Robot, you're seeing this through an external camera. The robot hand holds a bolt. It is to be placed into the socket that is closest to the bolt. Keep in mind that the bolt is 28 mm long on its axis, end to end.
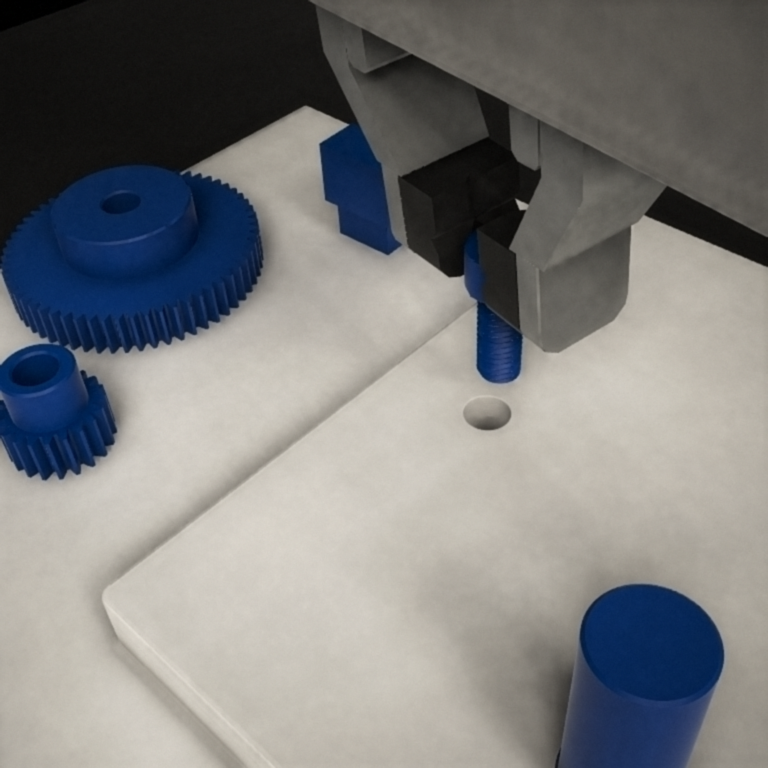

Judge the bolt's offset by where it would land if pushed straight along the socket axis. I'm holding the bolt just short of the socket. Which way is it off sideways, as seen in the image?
Right.
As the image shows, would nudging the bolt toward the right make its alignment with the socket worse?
Yes
